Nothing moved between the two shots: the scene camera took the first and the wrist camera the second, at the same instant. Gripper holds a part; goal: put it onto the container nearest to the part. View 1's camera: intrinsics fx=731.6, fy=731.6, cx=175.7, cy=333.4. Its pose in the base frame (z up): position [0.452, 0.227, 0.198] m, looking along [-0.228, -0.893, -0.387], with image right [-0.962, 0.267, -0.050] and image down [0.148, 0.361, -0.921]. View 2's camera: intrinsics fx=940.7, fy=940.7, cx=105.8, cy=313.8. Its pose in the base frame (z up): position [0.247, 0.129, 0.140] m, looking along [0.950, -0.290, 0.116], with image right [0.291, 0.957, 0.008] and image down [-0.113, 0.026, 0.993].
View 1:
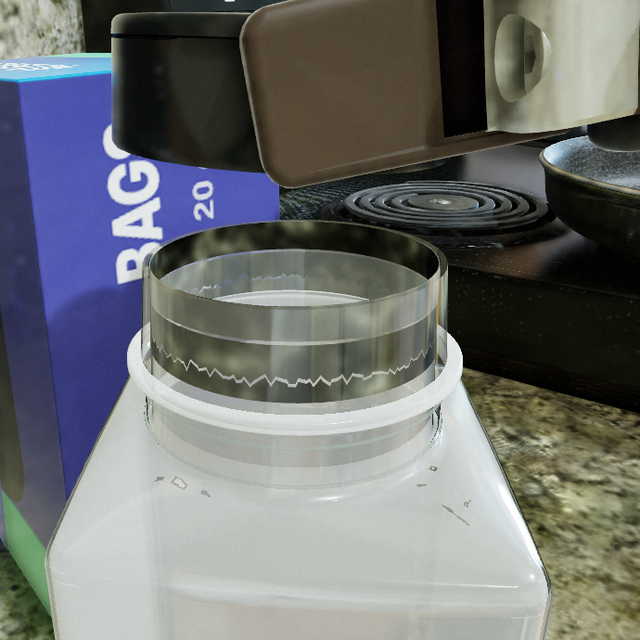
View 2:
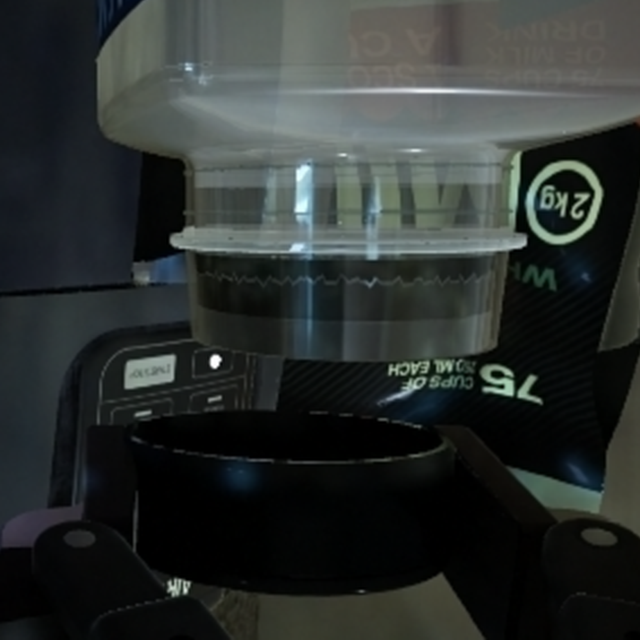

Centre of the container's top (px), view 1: (290, 256)
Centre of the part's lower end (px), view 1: (276, 146)
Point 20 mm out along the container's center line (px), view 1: (292, 130)
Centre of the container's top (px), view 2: (338, 337)
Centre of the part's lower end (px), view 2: (281, 432)
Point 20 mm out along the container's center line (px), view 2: (336, 455)
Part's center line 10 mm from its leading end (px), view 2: (280, 490)
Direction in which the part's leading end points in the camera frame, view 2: [0.01, -1.00, -0.04]
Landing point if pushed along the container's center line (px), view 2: (283, 336)
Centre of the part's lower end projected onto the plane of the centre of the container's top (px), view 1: (276, 241)
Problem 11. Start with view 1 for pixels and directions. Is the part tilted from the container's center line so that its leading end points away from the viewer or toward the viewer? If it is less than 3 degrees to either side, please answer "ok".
ok
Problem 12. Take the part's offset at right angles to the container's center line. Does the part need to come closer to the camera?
Yes.
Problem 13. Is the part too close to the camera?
No.
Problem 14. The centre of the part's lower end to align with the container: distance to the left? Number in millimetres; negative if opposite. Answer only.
-2.4
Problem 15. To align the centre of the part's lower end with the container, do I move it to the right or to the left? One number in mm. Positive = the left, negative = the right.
-2.4
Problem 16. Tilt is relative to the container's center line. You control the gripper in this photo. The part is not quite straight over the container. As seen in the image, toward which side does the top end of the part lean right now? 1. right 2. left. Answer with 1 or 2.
1
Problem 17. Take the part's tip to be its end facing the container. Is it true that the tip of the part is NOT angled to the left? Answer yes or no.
no
